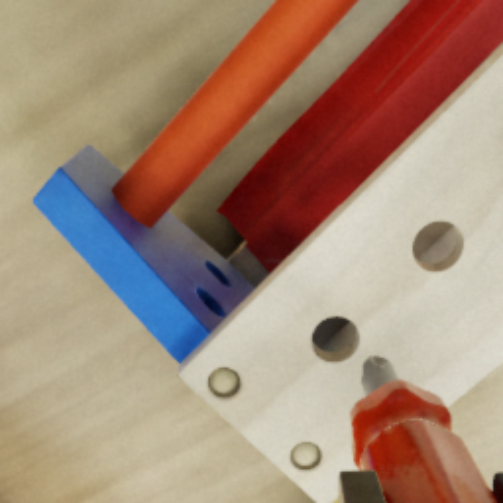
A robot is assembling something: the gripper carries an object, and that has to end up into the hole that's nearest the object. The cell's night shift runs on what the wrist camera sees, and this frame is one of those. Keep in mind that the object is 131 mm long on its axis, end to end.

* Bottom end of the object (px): [372, 361]
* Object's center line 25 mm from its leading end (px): [383, 389]
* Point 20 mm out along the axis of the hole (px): [341, 363]
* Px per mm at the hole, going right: 3.3
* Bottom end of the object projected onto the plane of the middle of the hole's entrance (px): [368, 351]

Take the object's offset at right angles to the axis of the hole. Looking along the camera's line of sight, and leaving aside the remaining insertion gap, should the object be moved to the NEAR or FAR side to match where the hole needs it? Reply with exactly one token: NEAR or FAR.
NEAR

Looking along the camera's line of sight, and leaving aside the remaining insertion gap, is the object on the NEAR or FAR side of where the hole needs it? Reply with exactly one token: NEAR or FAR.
FAR

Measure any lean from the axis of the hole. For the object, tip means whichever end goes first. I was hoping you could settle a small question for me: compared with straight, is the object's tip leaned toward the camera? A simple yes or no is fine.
No
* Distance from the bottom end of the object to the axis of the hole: 11 mm
